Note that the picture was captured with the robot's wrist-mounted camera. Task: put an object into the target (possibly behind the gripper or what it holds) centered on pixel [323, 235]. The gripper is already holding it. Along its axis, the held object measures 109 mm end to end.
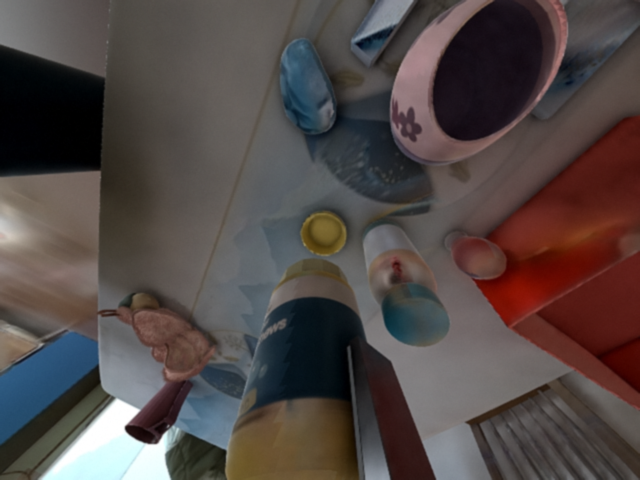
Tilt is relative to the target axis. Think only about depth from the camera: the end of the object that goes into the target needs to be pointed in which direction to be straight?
Away from the camera

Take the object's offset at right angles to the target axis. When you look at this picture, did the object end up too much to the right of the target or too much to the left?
right

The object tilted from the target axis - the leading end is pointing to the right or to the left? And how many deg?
Left, 9.9 deg

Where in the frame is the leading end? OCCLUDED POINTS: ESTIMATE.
(313, 285)

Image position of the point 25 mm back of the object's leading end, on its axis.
(313, 309)

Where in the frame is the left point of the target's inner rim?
(302, 229)

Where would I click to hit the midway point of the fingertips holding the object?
(315, 378)

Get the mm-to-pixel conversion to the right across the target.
0.8

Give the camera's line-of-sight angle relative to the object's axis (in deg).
41.2 deg

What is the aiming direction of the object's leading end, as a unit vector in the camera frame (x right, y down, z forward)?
[-0.02, -0.47, 0.88]

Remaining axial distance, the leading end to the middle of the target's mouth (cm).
Hard to tell at this size: probably 10.2 to 12.9 cm. A closer look would help.

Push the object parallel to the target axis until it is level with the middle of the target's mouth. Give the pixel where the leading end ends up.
(327, 235)
